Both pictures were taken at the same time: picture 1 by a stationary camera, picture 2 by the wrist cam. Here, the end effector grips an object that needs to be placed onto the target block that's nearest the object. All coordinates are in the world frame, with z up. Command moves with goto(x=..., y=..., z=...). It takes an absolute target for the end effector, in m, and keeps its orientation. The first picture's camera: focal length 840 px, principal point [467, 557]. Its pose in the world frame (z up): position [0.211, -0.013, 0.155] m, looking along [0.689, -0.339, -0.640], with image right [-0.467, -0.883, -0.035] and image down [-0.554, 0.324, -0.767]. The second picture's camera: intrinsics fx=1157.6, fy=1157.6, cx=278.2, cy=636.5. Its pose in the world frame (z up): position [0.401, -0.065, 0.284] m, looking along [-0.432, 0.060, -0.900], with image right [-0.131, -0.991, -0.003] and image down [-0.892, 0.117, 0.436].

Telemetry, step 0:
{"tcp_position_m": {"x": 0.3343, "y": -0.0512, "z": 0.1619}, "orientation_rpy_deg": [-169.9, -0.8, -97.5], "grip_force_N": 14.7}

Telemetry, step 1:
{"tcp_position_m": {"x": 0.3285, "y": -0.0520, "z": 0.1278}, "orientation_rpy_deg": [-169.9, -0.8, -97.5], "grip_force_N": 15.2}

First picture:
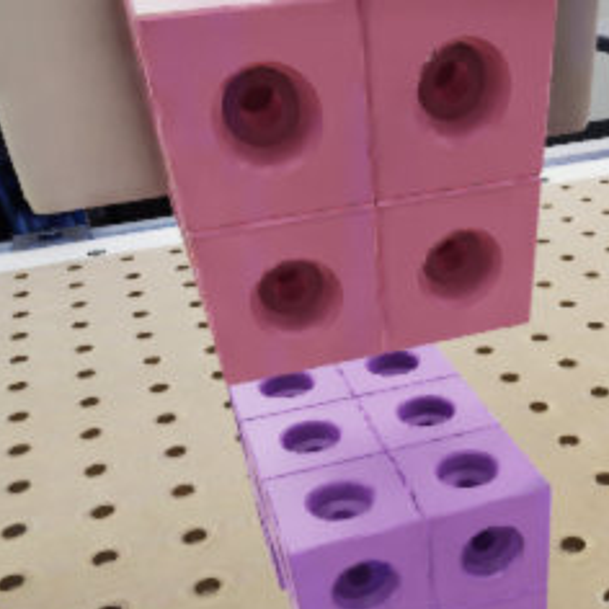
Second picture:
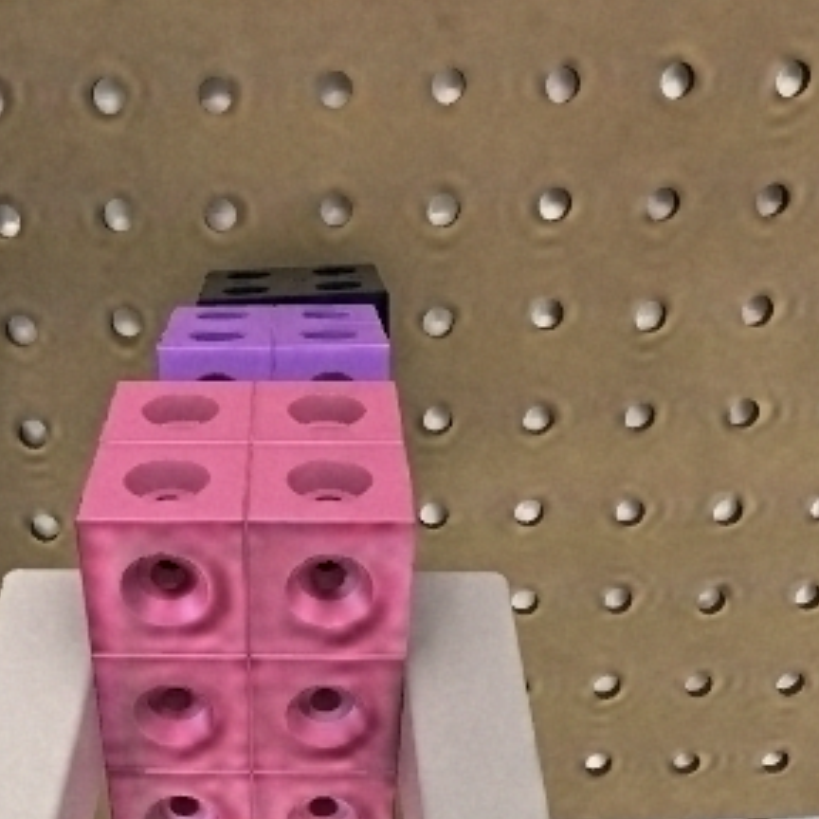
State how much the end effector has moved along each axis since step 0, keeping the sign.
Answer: {"x": -0.0058, "y": -0.0008, "z": -0.0341}
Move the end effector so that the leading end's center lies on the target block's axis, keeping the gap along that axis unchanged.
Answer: goto(x=0.3256, y=-0.0541, z=0.1278)
